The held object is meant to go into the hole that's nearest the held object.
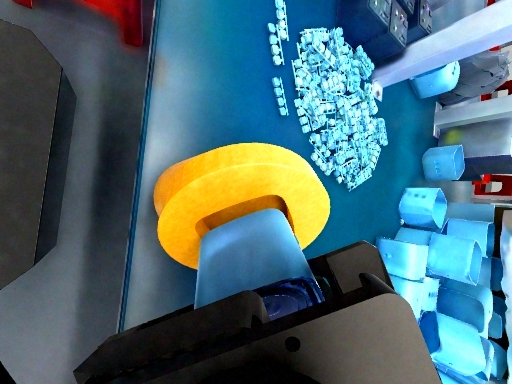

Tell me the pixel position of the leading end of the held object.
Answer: [252, 249]

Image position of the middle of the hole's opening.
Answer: [249, 232]

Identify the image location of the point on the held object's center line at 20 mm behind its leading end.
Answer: [256, 268]

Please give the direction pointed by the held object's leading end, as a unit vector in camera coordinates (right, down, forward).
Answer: [-0.16, -0.49, 0.86]

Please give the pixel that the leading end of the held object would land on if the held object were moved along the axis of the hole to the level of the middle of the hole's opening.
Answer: [250, 238]

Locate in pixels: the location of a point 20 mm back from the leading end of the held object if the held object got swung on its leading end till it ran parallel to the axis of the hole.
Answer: [257, 271]

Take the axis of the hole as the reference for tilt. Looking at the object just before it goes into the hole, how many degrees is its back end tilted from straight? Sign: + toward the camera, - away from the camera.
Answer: +14°

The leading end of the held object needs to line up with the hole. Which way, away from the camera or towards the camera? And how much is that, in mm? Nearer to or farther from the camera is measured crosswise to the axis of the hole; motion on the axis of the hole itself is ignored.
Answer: 9.9 mm towards

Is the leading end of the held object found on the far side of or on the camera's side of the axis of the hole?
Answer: far side
